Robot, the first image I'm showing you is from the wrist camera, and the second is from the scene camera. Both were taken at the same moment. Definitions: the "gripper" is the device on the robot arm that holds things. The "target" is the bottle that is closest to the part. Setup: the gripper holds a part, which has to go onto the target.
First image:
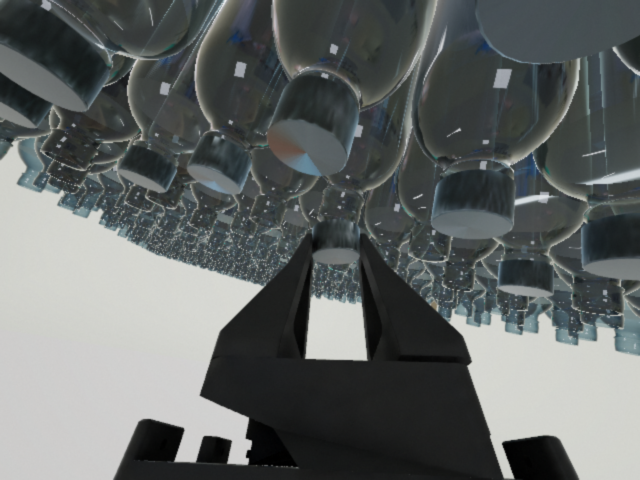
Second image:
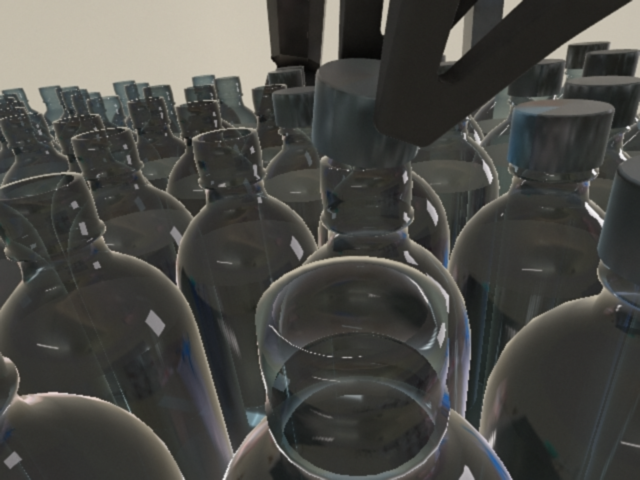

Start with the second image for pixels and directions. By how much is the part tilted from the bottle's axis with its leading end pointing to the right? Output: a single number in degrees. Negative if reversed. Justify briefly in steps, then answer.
Leading end at [364, 141]
10 mm back along its center line: [370, 104]
If it were straight, that would be at [362, 102]
The difference has a component of 7.4 px to the right
At about 4.04 px/mm, that's 7.4 / 4.04 = 1.8 mm
Its tail end leans asin(1.8 / 10) = 10° that way, so its leading end points to the left
Answer: -10

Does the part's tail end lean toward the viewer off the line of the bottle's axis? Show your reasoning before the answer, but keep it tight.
Leading end at [364, 141]
10 mm back along its center line: [370, 104]
If it were straight, that would be at [362, 102]
The difference has a component of 1.3 px toward the viewer
At about 0.66 px/mm, that's 1.3 / 0.66 = 2.0 mm
Its tail end leans asin(2.0 / 10) = 12° that way, so its leading end points away from the viewer
Answer: Yes

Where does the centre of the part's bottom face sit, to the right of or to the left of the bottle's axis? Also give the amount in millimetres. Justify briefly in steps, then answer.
Leading end at [364, 141], bottle at [364, 158]
Gap along the axis ≈ 4.6 mm
Pushed straight on, it lands at [365, 158]
Its miss has a component of 0.6 px to the right
Scale that way ≈ 3.75 px/mm
Offset = 0.6 / 3.75 = 0.2 mm
Answer: Right, 0.2 mm
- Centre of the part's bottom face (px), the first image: [335, 230]
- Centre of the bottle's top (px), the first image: [336, 223]
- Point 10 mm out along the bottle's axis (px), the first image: [332, 238]
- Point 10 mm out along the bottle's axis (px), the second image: [363, 120]
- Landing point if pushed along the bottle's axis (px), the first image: [337, 223]
